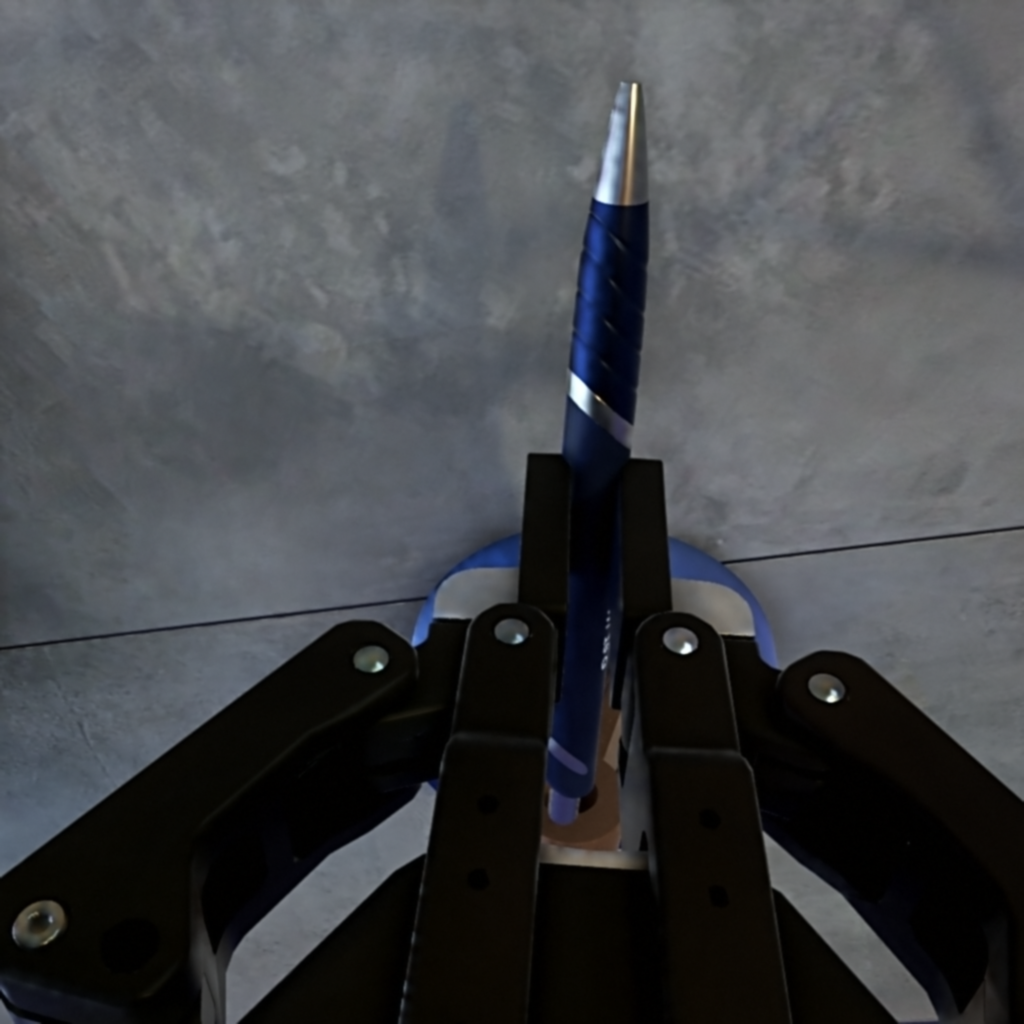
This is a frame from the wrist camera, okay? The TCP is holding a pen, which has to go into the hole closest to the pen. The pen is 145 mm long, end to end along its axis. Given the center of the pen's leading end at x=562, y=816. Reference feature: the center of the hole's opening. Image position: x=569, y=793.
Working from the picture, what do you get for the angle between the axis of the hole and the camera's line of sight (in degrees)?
38°
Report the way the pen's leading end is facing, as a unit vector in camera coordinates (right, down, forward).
[-0.04, 0.84, 0.54]
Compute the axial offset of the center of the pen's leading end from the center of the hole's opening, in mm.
8.2 mm
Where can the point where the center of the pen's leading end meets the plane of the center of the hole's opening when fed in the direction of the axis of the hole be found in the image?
x=558, y=840
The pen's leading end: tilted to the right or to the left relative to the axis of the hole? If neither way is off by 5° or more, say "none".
none
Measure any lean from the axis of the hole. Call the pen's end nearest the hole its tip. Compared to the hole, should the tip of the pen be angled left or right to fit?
Left.
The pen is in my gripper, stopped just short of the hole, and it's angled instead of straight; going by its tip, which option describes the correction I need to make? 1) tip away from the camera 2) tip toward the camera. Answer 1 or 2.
1
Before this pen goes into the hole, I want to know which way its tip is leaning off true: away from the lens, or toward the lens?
Toward the lens
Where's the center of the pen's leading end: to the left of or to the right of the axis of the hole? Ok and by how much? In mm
Left, 0.6 mm
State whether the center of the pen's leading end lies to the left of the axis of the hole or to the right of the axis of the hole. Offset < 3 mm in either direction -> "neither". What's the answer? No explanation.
neither
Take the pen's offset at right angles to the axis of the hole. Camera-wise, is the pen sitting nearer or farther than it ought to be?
nearer
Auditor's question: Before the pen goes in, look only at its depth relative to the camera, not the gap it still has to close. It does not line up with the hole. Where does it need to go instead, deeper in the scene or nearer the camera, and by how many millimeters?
Deeper in the scene, 12.7 mm
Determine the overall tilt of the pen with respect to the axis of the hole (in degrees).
5°
